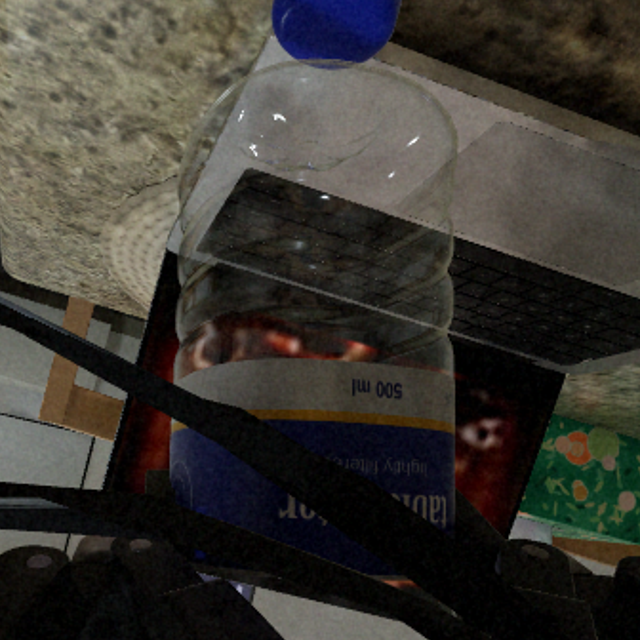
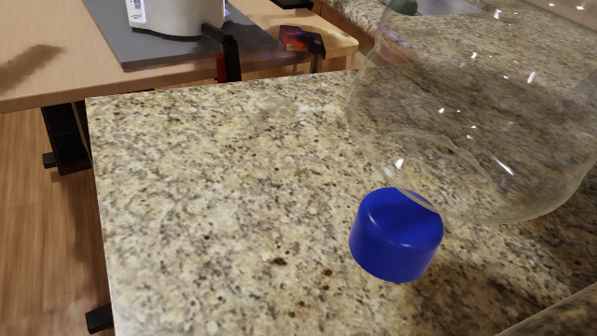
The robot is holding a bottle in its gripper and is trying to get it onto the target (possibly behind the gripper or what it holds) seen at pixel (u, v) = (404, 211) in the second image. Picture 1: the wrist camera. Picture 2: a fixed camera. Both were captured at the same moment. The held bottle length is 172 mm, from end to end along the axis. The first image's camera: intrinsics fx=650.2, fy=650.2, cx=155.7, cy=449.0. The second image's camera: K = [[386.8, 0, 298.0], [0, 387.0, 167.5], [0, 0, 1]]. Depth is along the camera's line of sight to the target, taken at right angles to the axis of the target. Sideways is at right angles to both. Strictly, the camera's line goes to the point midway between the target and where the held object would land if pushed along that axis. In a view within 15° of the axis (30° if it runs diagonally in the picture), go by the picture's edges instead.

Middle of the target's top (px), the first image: (328, 34)
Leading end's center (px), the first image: (309, 125)
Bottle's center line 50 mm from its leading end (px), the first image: (305, 322)
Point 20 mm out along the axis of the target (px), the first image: (310, 108)
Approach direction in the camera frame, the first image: [0.24, -0.97, 0.09]
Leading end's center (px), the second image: (434, 167)
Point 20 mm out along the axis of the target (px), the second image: (422, 168)
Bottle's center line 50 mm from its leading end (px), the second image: (534, 2)
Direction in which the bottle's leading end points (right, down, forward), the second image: [-0.30, 0.79, 0.53]
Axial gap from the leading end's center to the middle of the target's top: 22.2 mm
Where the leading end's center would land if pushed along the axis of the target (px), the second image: (411, 216)
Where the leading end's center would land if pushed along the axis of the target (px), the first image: (328, 43)

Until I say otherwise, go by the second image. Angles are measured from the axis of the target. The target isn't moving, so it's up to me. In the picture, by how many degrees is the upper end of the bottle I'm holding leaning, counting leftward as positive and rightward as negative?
-6.0°

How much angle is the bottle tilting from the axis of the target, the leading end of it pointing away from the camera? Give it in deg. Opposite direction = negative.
-10.4

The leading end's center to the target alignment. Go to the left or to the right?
Left
